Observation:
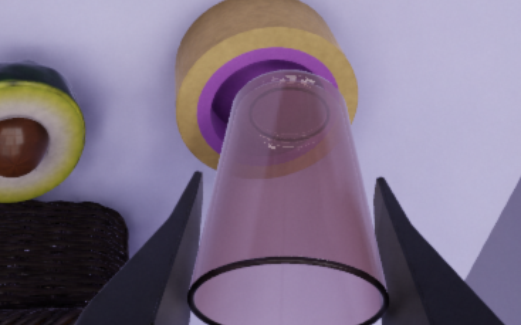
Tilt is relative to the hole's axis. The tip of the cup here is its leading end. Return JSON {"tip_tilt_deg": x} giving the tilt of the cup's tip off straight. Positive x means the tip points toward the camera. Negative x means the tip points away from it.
{"tip_tilt_deg": 9}
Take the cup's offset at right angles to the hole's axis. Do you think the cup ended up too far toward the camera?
Yes
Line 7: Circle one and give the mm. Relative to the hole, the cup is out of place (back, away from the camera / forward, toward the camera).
Forward, toward the camera, 5 mm
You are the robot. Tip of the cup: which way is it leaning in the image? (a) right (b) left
a
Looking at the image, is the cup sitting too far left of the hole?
No
